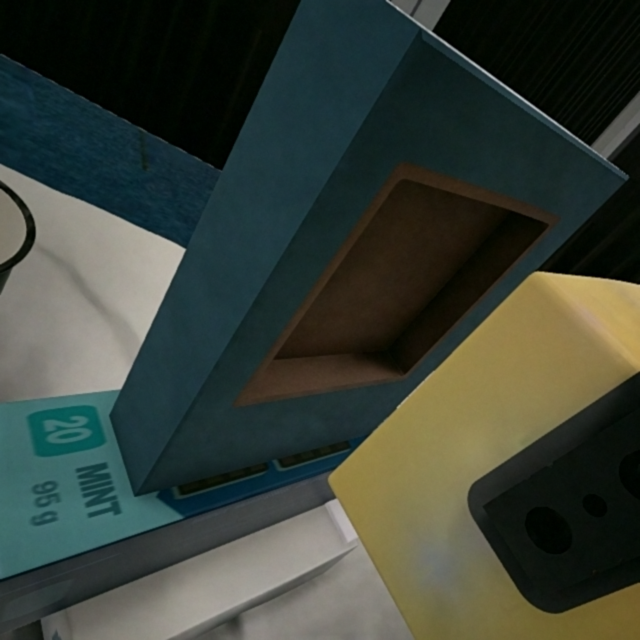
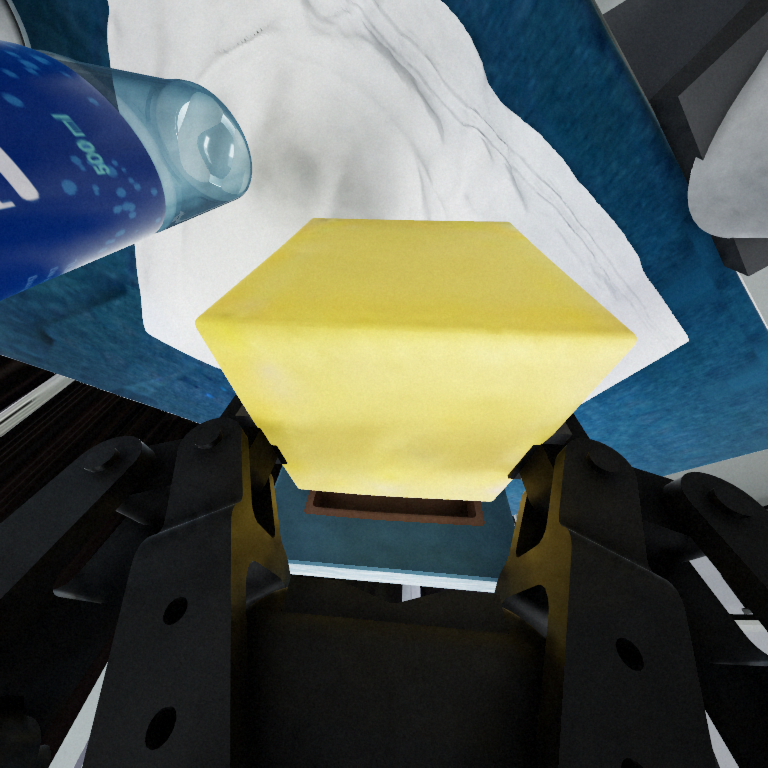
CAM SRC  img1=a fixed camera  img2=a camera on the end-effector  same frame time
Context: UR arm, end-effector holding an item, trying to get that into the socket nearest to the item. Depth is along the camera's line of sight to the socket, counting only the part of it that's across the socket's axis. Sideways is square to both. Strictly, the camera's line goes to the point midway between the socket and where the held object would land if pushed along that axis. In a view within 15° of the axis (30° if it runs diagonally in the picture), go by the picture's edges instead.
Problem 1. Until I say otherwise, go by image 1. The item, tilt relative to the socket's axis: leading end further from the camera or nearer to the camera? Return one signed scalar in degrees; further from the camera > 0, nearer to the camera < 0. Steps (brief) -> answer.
Leading end at x=491, y=376
10 mm back along its center line: x=517, y=408
If it were straight, that would be at x=517, y=408
The difference has a component of 0.0 px nearer to the camera
At about 0.62 px/mm, that's 0.0 / 0.62 = 0.0 mm
Its rear end leans asin(0.0 / 10) = 0° that way
Answer: 0
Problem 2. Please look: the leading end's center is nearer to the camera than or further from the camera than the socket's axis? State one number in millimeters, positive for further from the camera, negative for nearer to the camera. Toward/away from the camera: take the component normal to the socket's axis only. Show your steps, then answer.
Image 1: leading end at x=491, y=376, socket at x=404, y=308
Image 2: leading end at x=396, y=418, socket at x=396, y=441
Let g be the gap along the axis, d the offset away from image 1's camera, and s the offset to the right in image 1
s ≈ 6.9 mm
In image 1 it looks 27.2 mm out along the axis: 0.91 g + 0.41 d - 0.01 s = 27.2
In image 2 it looks -0.2 mm across the axis (right is positive): -0.9 d - 0.43 s = -0.2
Solving: g = 31.4 mm, d = -3.1 mm
Answer: -3.1
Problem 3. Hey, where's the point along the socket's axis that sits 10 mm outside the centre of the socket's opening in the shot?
x=423, y=333
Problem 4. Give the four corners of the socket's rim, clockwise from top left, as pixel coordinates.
x=403, y=173, x=551, y=223, x=404, y=375, x=243, y=399
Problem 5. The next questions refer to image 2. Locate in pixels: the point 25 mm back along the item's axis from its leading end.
x=399, y=379
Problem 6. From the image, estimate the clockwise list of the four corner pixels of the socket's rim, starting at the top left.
x=342, y=389, x=455, y=395, x=477, y=519, x=311, y=507
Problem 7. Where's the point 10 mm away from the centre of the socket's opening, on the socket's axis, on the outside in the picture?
x=396, y=431
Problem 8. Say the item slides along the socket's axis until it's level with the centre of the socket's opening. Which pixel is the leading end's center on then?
x=395, y=453
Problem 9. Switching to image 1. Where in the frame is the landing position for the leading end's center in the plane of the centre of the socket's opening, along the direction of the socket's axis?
x=420, y=289
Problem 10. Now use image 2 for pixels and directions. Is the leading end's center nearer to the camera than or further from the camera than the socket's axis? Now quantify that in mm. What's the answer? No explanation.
7.6 mm nearer
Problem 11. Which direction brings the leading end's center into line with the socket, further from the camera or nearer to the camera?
Further
